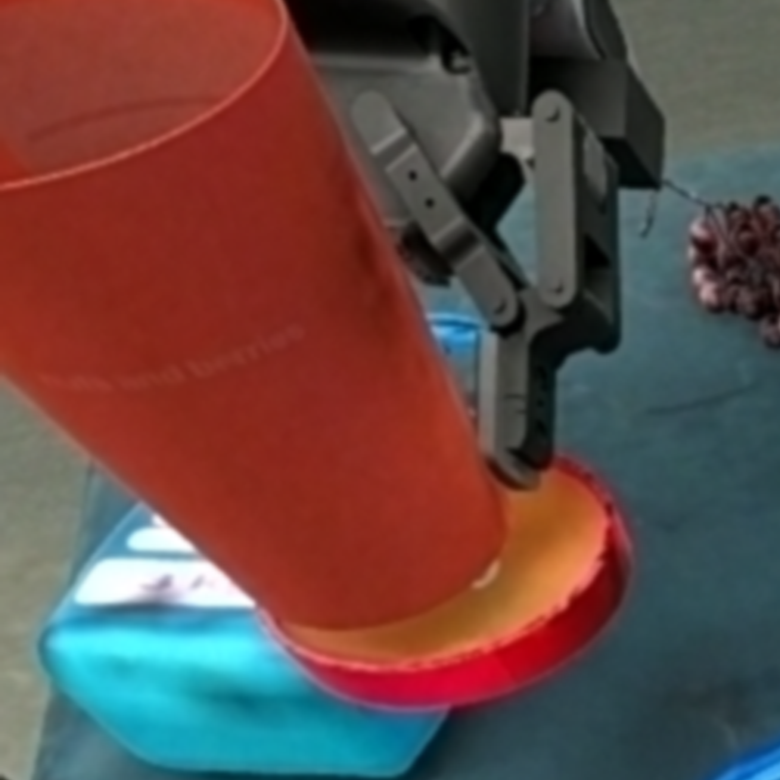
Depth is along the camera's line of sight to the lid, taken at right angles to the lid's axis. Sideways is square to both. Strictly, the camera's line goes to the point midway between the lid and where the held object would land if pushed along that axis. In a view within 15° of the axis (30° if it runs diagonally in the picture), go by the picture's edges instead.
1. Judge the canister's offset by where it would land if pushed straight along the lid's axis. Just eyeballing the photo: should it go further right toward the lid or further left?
It should go further right.
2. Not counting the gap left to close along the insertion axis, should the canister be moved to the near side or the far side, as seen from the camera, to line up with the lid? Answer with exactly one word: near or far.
far
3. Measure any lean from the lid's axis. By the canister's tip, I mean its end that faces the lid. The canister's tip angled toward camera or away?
away
